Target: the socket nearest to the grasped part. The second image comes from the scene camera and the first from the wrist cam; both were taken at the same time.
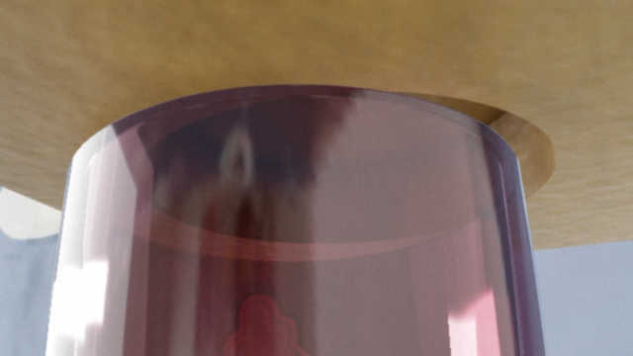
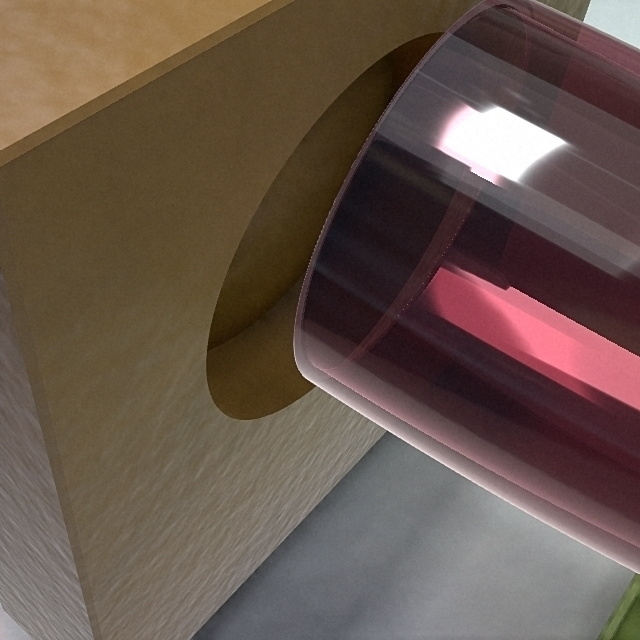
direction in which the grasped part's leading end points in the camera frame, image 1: [-0.02, -0.91, 0.41]
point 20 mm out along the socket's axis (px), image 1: (349, 293)
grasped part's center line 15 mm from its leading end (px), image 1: (297, 284)

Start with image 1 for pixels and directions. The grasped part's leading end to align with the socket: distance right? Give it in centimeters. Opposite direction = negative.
0.89
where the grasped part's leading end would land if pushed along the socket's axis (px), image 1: (296, 174)
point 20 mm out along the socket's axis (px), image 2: (447, 297)
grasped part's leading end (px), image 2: (420, 199)
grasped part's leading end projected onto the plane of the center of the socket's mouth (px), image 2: (397, 186)
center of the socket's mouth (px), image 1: (344, 189)

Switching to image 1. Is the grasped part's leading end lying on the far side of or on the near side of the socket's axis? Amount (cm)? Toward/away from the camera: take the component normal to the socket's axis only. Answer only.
0.90 cm to the near side
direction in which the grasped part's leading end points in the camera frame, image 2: [-0.81, -0.50, 0.31]
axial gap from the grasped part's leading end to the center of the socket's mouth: 0.51 cm

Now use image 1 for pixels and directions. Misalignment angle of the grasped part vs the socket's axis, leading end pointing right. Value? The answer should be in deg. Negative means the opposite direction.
0
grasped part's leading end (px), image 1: (296, 201)
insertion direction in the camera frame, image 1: [-0.03, -0.93, 0.36]
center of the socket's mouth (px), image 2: (356, 240)
